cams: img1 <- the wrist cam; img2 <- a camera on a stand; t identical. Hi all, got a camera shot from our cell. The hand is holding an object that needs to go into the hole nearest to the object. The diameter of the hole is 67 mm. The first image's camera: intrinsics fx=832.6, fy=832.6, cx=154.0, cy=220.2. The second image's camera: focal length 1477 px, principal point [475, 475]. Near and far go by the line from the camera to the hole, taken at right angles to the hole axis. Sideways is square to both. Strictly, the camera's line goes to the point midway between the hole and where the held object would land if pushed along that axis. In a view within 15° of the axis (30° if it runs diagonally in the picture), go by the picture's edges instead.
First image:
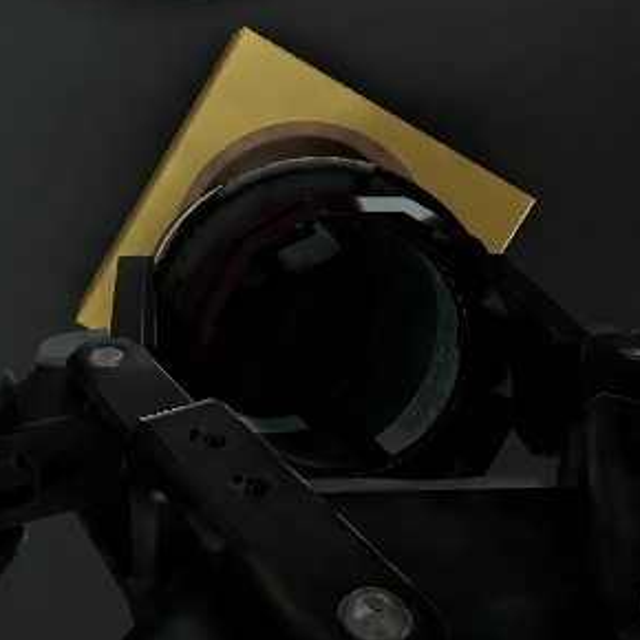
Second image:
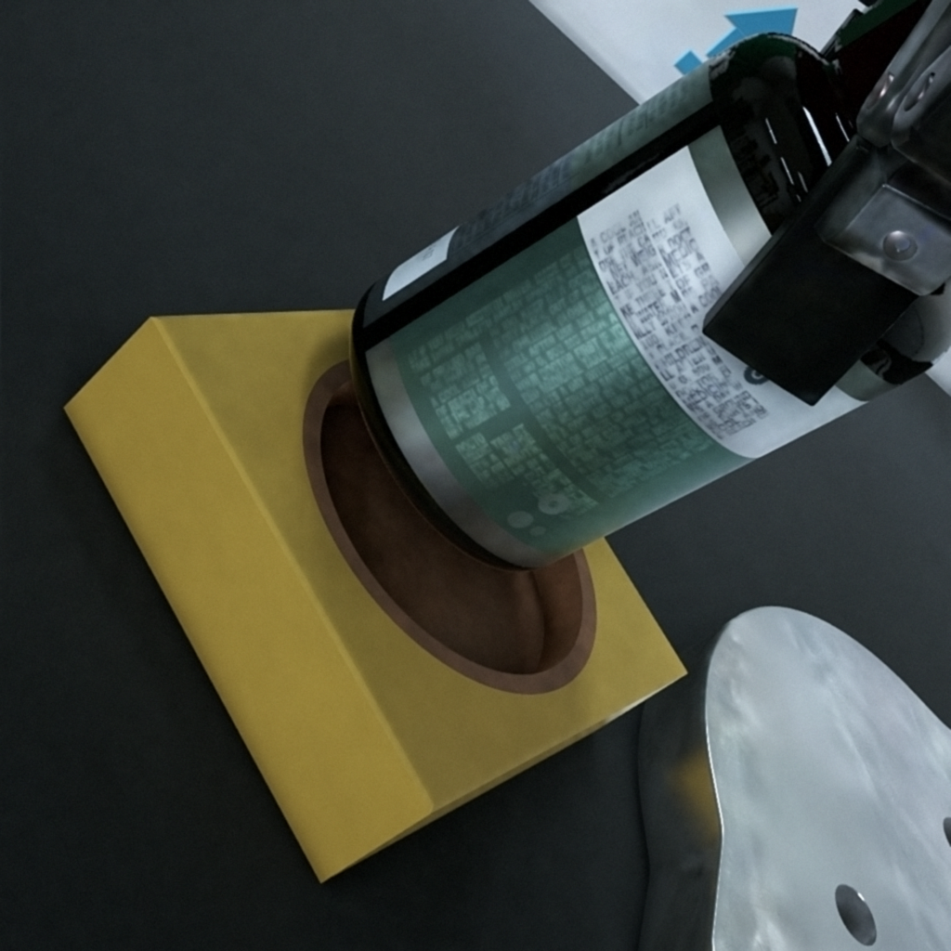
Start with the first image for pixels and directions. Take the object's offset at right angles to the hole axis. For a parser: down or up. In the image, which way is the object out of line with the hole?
down
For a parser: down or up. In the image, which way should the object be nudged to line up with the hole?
up
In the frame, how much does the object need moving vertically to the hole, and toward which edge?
11.0 mm, toward the top edge
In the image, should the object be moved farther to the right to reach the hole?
Yes
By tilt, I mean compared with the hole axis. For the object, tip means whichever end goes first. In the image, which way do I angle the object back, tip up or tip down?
Tip up
